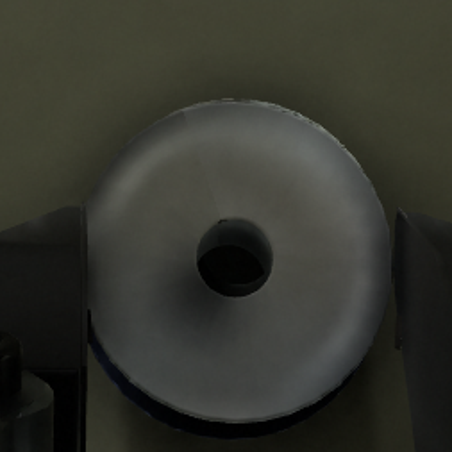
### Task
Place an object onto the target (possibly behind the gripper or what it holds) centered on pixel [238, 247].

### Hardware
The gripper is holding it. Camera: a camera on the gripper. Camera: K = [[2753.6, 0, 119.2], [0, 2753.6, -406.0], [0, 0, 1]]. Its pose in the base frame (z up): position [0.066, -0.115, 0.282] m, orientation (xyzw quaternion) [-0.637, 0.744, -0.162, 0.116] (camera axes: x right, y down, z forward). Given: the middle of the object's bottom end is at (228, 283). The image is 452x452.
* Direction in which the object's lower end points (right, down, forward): [-0.01, 0.42, 0.91]

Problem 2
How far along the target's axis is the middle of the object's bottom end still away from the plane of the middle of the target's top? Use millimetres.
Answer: Hard to tell when looking along the axis: probably 0 to 17 mm. A side view would help.
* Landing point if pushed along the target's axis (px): (227, 286)

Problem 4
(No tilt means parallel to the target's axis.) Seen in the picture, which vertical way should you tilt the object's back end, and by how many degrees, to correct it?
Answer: Down, 2°

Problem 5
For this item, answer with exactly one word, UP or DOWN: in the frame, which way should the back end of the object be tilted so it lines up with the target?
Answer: DOWN

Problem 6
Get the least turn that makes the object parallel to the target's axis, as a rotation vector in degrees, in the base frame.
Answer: [1, -2, 0]

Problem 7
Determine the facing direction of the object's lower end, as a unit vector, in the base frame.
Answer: [-0.03, -0.02, -1.00]

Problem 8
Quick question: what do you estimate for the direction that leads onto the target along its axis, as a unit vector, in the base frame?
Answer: [0.00, 0.00, -1.00]

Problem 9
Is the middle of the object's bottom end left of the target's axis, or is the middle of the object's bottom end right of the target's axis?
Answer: Left

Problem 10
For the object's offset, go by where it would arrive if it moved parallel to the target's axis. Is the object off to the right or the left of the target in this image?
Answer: The left

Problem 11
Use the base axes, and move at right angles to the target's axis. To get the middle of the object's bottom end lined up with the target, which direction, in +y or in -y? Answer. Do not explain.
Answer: -y

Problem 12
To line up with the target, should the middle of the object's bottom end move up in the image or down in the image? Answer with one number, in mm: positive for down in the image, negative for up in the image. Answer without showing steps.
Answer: -3.3

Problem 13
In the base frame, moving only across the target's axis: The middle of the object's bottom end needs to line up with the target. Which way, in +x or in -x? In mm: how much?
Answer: +x, 3.1 mm
